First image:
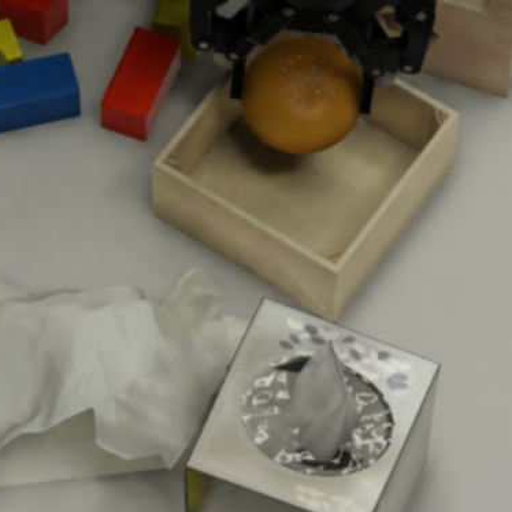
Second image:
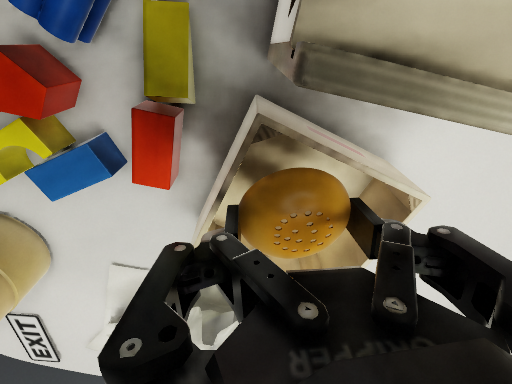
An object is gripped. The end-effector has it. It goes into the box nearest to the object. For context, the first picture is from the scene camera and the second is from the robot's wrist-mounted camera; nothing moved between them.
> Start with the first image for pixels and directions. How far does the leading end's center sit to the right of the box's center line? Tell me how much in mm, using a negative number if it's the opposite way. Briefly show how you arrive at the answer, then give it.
Leading end at (300,96), box at (307,138)
Gap along the axis ≈ 7.5 mm
Pushed straight in, it lands at (300,103)
Its miss has a component of 8.6 px left
Scale that way ≈ 1.69 px/mm
Offset = 8.6 / 1.69 = 5.1 mm
Answer: -5.1
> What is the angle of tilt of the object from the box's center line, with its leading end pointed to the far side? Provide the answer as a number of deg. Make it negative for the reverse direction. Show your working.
If it were straight, the object would be seen about 31° from end-on
It's seen about 21° from end-on
Its tail end leans 31 - 21 = 10° to the near side, so its leading end points to the far side
Answer: 10
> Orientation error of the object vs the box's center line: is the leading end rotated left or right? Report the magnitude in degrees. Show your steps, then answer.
Leading end at (300,96)
20 mm back along its center line: (302,84)
If it were straight, that would be at (301,78)
The difference has a component of 1.3 px right
At about 1.71 px/mm, that's 1.3 / 1.71 = 0.8 mm
Its tail end leans asin(0.8 / 20) = 2° that way, so its leading end points left
Answer: Left, 2 degrees
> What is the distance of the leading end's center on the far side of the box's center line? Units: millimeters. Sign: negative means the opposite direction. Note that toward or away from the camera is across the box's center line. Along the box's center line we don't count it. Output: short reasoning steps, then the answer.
The first image: leading end at (300,96), box at (307,138)
The second image: leading end at (292,213), box at (299,234)
Let g be the gap along the axis, d the offset away from the first image's camera, and s the offset to the right in the first image
s ≈ -5.1 mm
In the first image it looks 24.7 mm out along the axis: 0.51 g + 0.86 d = 24.7
In the second image it looks -14.2 mm out along the axis: 0.64 g - 0.76 d + 0.13 s = -14.2
Solving: g = 7.6 mm, d = 24.2 mm
Answer: 24.2
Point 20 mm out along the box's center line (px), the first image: (308,121)
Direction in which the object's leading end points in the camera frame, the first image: [-0.05, 0.31, 0.95]
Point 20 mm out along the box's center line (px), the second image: (303,253)
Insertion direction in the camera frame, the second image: [-0.01, -0.49, 0.87]
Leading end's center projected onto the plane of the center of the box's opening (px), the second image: (291,207)
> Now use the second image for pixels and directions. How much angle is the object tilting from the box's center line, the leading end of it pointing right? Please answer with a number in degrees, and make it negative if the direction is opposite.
-1
